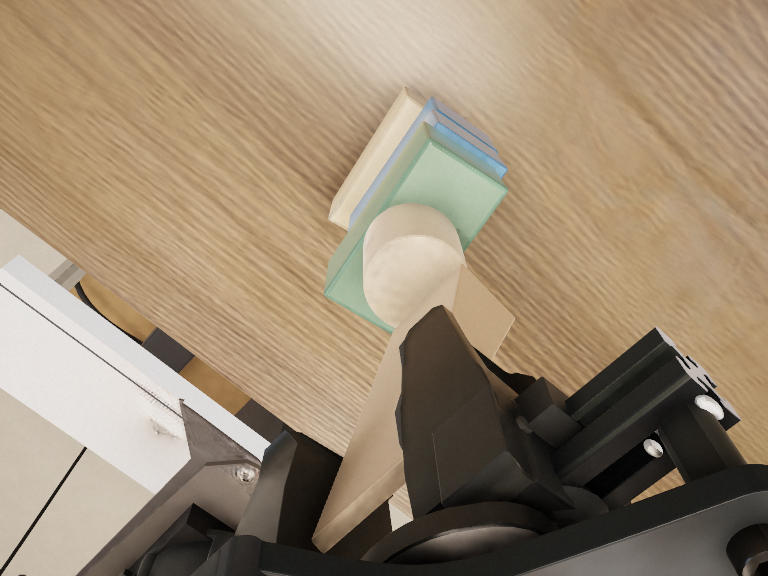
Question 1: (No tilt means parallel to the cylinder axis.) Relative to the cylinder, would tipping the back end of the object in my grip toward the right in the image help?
Yes
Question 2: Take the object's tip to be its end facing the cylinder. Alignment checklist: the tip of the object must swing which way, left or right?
left
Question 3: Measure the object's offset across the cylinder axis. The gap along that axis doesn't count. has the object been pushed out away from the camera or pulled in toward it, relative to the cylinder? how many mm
pushed out away from the camera, 10 mm
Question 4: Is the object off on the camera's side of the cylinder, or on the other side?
the other side
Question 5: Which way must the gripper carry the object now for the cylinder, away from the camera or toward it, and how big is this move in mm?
Toward the camera, 10 mm.
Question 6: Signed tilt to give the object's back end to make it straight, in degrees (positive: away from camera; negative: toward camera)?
+11°
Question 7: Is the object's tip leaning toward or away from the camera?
It's leaning away from the camera.
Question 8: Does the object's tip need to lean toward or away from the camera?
It needs to lean toward the camera.
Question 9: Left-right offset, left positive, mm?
-8 mm
